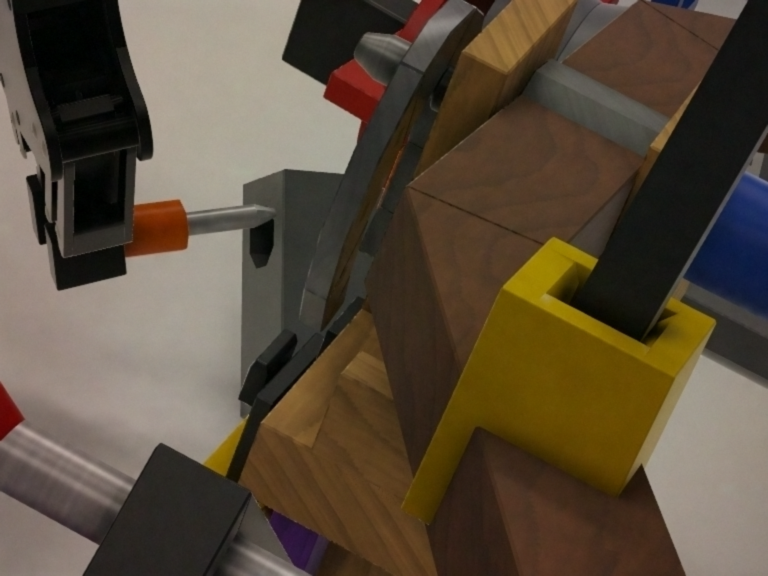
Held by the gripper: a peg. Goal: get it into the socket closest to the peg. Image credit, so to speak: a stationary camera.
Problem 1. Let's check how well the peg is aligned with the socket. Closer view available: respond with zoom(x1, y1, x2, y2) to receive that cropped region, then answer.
zoom(110, 70, 370, 330)
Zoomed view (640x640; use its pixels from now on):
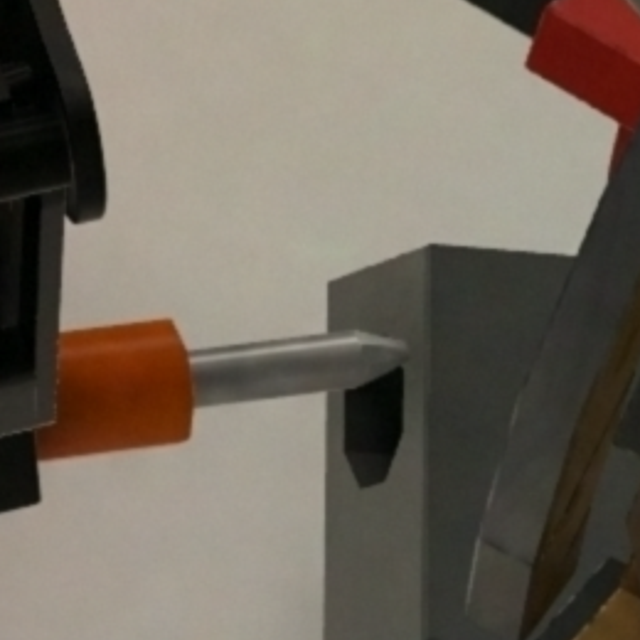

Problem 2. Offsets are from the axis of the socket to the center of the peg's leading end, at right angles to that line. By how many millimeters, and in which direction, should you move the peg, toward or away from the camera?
10 mm away from the camera

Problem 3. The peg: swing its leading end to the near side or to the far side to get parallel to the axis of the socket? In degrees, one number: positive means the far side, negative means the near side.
5

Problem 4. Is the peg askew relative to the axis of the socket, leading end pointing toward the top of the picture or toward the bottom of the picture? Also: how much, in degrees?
11 deg up

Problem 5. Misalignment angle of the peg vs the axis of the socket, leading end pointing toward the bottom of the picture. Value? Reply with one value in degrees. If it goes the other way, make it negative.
-11

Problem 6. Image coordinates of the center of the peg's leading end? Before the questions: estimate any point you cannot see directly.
(407, 352)

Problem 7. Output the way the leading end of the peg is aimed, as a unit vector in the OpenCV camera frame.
[0.93, -0.13, 0.34]

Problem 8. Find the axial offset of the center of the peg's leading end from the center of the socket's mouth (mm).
1

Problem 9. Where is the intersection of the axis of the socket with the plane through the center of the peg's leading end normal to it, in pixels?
(365, 410)

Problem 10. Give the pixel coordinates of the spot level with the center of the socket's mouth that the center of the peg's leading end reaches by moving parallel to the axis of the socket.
(415, 352)
